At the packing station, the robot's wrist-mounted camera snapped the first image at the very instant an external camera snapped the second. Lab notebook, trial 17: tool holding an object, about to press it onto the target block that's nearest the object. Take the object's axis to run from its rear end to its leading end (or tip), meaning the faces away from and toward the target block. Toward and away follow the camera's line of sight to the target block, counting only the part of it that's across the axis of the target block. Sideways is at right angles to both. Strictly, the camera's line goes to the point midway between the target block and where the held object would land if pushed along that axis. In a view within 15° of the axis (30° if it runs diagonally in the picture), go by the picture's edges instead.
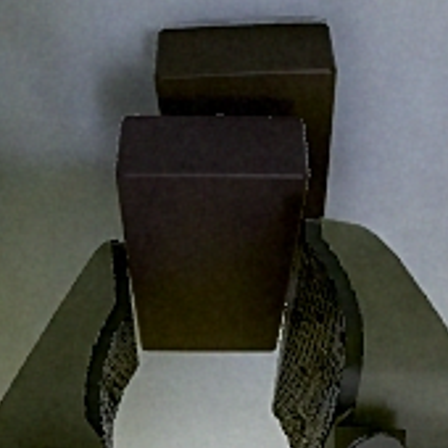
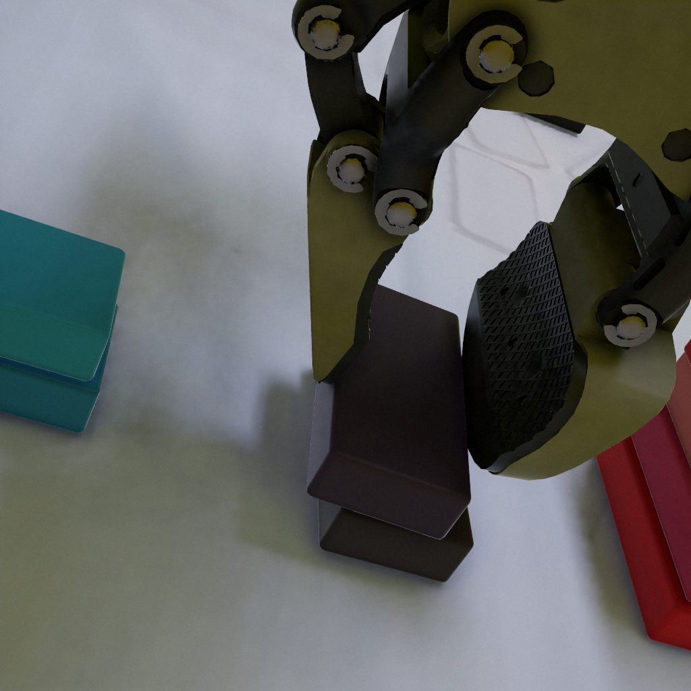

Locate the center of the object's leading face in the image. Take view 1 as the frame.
x=210, y=223
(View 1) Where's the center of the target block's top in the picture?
x=249, y=191
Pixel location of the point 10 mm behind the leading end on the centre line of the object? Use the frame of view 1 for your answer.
x=210, y=267
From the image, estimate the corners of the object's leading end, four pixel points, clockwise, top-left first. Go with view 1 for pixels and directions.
x=119, y=112, x=304, y=113, x=274, y=302, x=143, y=302
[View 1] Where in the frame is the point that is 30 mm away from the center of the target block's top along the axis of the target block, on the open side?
x=255, y=331
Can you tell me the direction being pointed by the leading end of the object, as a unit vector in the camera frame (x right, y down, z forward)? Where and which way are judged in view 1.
[0.00, -0.86, 0.51]
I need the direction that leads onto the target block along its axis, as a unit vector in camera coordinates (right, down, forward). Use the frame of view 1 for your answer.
[0.00, -0.85, 0.53]
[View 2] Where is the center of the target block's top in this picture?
x=399, y=426
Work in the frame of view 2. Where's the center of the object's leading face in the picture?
x=377, y=417
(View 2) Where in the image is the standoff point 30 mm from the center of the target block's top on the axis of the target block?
x=463, y=326
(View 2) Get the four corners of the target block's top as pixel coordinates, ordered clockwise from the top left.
x=333, y=322, x=446, y=359, x=478, y=548, x=341, y=510
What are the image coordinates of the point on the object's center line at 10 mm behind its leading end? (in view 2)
x=397, y=384
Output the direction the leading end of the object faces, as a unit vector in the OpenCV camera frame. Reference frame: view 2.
[-0.40, 0.71, 0.58]
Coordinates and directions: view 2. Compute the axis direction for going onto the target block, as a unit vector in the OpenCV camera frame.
[-0.40, 0.73, 0.56]
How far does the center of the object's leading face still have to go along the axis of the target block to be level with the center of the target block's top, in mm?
4.1 mm
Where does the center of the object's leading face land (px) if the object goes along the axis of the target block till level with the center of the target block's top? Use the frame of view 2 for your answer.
x=369, y=430
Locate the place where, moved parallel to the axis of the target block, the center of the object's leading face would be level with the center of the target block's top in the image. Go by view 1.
x=210, y=206
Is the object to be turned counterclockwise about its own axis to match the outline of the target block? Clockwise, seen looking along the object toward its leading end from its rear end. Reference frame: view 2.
yes
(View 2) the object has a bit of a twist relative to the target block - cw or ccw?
cw
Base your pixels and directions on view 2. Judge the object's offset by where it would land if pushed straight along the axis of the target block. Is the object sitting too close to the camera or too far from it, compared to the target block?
Too close
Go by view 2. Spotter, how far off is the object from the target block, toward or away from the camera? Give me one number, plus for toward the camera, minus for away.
+6.9 mm
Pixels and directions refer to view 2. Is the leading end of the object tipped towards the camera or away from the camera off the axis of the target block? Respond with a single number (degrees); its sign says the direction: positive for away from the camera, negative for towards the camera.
1
